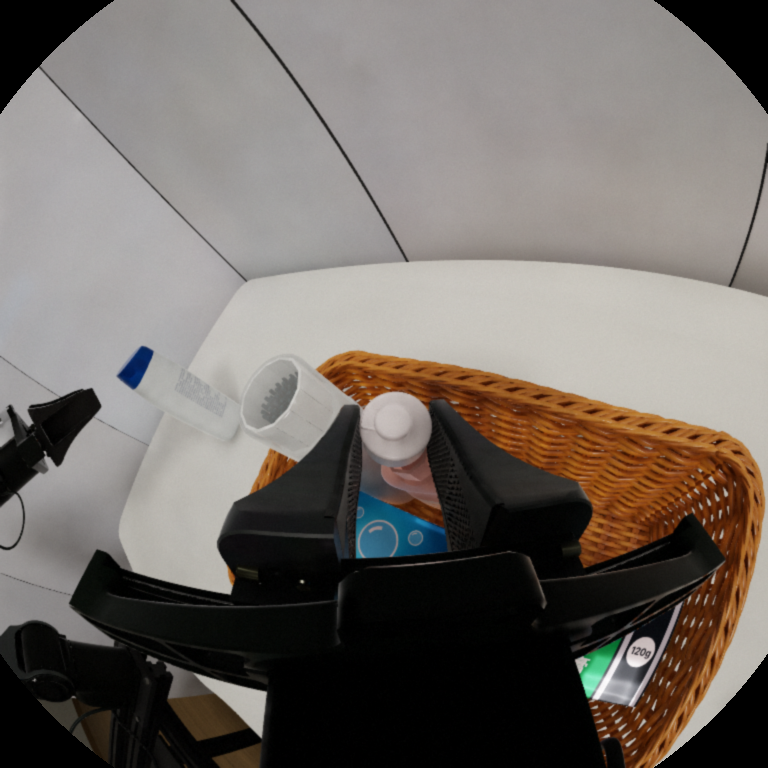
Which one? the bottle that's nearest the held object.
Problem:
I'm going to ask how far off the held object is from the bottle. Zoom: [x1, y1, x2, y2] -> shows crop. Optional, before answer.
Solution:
[320, 390, 440, 510]
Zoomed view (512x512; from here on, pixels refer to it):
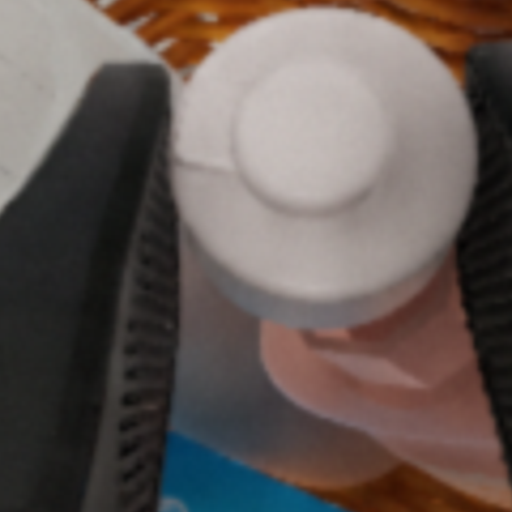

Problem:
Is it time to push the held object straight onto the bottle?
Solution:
No. Tilt the held object's back end 25 degrees left and 7 degrees up in the image, pivoting on its leading end. Shift the held object 2.6 mm down in the image. Then push it straight on.

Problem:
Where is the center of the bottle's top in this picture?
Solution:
x=366, y=260

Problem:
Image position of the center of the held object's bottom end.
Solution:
x=319, y=195

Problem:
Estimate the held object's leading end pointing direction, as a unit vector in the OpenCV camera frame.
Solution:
[0.01, 0.42, 0.91]

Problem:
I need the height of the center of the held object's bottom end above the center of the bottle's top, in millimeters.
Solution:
11.4

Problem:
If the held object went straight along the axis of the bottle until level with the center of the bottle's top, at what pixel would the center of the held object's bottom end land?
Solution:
x=368, y=235

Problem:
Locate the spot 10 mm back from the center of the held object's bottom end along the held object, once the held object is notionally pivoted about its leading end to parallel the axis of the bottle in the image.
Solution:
x=270, y=154
